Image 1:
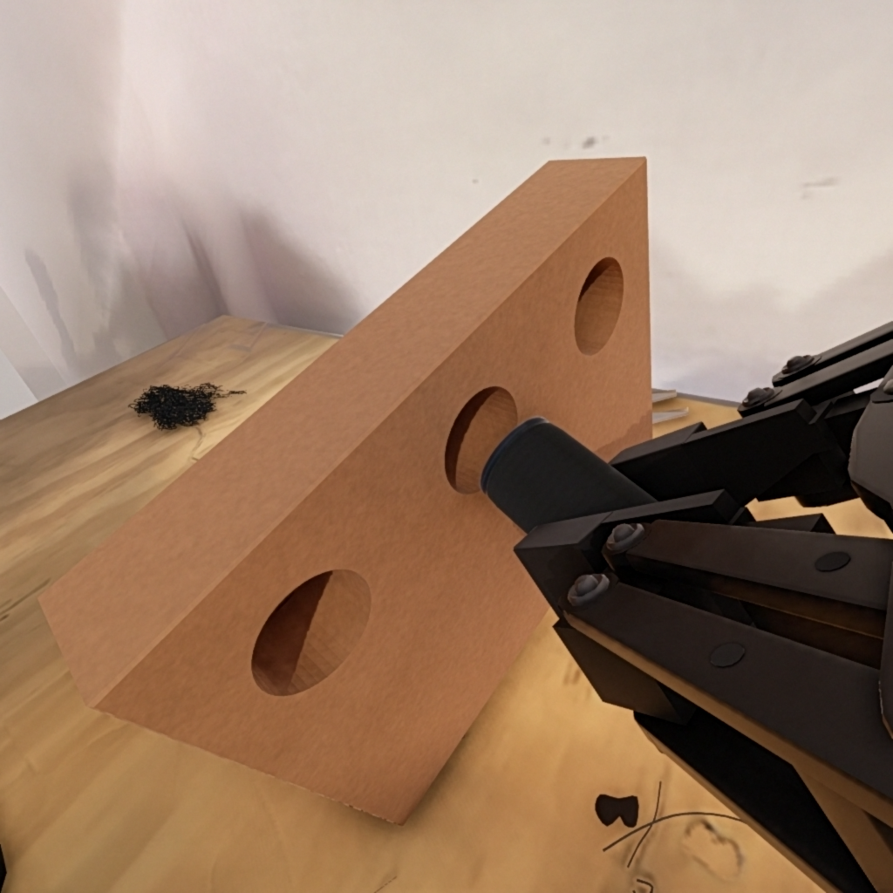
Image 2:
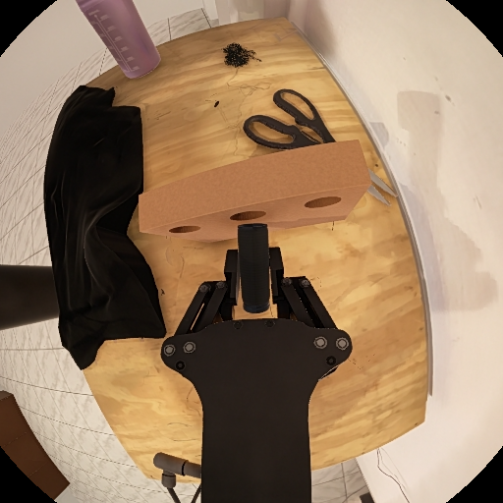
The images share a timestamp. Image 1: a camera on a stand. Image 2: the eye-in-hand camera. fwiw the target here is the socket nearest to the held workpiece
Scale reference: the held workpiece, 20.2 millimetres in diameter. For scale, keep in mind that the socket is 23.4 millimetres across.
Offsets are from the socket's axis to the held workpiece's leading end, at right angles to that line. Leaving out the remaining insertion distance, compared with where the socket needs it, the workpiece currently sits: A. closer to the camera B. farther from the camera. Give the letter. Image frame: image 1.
B
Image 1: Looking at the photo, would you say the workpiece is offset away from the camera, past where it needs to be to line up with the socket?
Yes
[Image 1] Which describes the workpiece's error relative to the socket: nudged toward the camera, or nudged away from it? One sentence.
It's nudged away from the camera.
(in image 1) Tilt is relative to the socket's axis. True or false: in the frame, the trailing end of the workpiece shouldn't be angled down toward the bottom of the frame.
True
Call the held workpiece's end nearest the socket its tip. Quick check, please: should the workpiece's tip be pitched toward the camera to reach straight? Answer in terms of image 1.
No
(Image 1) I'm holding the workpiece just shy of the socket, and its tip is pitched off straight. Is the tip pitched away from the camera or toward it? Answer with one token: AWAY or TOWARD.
TOWARD
